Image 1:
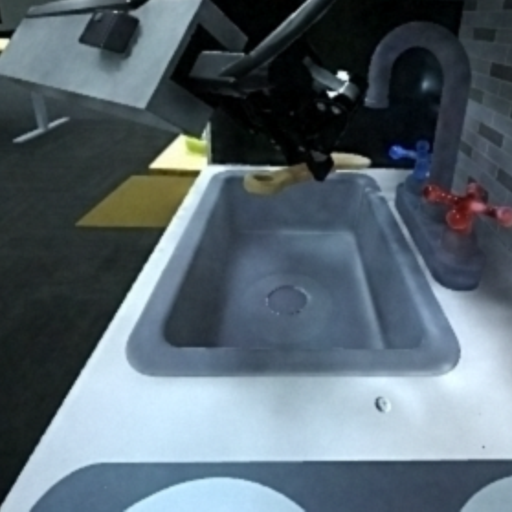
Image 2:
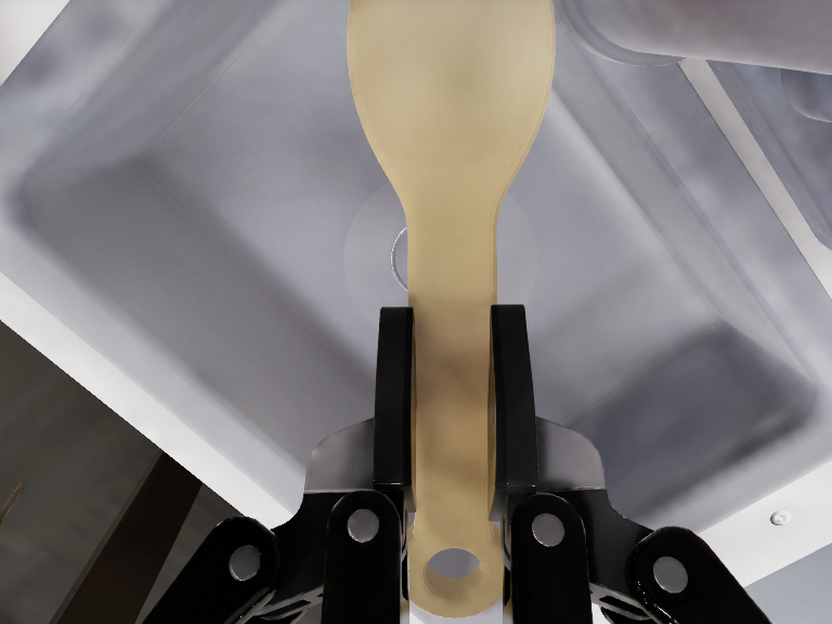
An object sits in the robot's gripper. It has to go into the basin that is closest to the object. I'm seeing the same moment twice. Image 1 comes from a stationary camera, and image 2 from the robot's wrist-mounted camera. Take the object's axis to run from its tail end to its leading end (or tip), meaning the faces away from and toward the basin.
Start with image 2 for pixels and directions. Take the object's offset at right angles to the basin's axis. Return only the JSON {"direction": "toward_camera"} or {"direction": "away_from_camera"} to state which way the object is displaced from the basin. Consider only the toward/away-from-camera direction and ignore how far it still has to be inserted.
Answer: {"direction": "toward_camera"}
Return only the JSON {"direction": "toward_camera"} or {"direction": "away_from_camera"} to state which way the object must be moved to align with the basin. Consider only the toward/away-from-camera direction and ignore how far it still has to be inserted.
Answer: {"direction": "away_from_camera"}
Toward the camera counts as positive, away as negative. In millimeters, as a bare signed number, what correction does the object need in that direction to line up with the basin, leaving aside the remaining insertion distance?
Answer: -26
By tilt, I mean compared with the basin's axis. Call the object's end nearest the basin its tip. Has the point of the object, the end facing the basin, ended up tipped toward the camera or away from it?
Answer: Away from it
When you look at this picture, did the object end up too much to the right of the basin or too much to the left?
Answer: right
